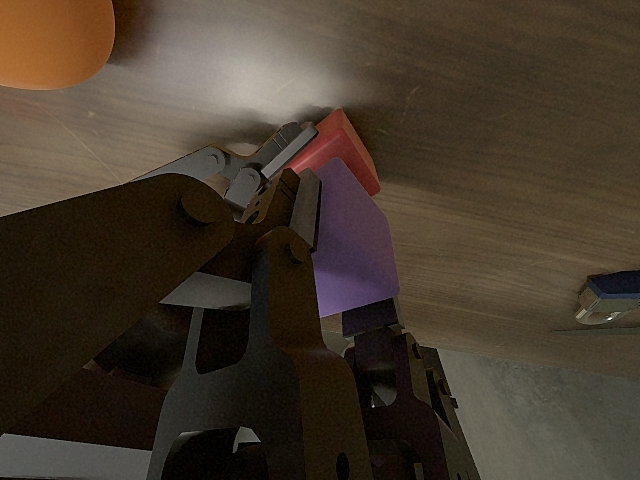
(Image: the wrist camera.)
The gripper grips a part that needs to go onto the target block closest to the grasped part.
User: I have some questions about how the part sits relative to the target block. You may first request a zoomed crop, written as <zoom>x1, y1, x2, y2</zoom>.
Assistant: <zoom>220, 0, 500, 280</zoom>
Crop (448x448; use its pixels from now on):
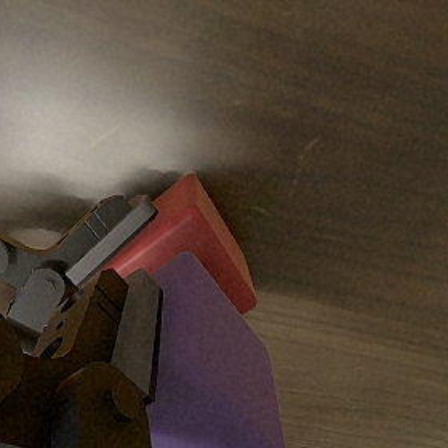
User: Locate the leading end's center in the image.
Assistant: [174, 338]
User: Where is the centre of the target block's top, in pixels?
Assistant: [177, 295]
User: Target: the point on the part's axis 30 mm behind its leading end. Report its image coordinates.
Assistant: [166, 417]
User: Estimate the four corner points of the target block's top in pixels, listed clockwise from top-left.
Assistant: [93, 283], [193, 205], [260, 306], [166, 360]
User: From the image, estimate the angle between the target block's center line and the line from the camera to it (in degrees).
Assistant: 28 deg
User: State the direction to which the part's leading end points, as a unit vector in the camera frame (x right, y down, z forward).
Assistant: [0.09, -0.71, 0.69]
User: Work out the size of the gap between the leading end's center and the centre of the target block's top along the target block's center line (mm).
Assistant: 21.5 mm
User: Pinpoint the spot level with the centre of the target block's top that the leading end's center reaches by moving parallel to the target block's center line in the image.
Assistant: [175, 302]
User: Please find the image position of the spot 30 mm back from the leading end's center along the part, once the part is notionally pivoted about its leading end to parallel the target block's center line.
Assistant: [172, 412]
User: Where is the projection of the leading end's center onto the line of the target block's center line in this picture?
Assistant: [176, 331]
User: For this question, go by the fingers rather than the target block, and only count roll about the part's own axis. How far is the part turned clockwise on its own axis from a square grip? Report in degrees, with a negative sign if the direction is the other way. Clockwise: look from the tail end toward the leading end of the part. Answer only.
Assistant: -1
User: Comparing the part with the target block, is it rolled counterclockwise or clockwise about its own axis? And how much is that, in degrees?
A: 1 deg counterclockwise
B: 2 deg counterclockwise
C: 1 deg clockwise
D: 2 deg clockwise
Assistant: B
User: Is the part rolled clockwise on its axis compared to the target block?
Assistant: no
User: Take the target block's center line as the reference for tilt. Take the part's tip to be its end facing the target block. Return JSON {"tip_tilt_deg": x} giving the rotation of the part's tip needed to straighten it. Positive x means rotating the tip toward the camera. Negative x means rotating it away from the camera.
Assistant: {"tip_tilt_deg": -3}
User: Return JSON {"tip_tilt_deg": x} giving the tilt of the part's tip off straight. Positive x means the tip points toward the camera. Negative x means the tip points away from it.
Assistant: {"tip_tilt_deg": 3}
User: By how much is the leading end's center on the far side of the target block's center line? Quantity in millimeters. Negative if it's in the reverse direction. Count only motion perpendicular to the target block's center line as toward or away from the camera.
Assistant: +2.6
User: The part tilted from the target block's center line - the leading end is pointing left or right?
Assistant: right
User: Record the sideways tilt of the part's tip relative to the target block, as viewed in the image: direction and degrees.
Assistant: Right, 3°
